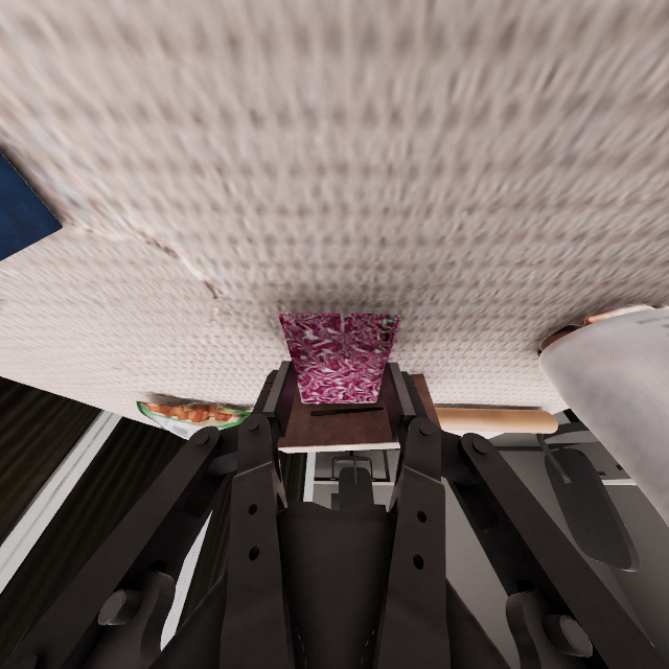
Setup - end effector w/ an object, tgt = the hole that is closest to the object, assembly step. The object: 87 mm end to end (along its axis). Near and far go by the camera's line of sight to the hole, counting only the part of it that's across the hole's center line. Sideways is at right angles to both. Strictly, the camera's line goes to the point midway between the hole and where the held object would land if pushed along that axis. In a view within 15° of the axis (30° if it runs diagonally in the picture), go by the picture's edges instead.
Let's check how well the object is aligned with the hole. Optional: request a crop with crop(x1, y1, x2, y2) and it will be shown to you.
crop(230, 270, 440, 480)
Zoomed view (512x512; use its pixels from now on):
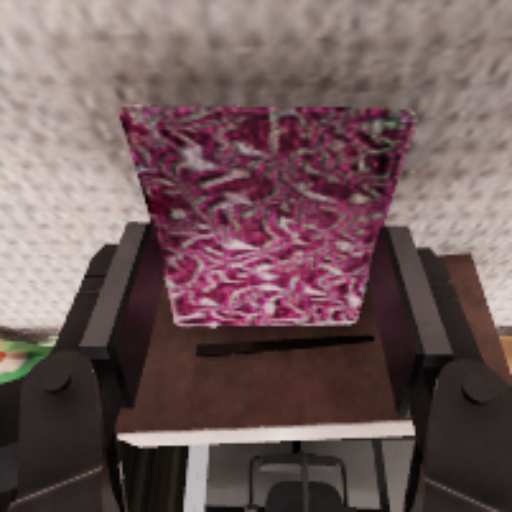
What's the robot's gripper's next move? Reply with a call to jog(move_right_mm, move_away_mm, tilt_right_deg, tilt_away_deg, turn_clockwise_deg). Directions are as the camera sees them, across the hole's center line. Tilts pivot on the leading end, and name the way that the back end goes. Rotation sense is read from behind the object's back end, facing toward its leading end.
jog(2.3, -3.7, -11, -3, 0)
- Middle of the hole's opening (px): [283, 346]
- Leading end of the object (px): [266, 325]
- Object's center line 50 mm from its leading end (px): [266, 228]
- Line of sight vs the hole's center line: 18°
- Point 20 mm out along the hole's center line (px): [274, 325]
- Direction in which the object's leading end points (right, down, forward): [0.02, 0.72, 0.70]
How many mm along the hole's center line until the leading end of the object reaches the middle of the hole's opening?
Can't tell exactly at this size: roughly 10 to 28 mm. A closer look would settle it.
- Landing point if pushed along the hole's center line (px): [272, 339]
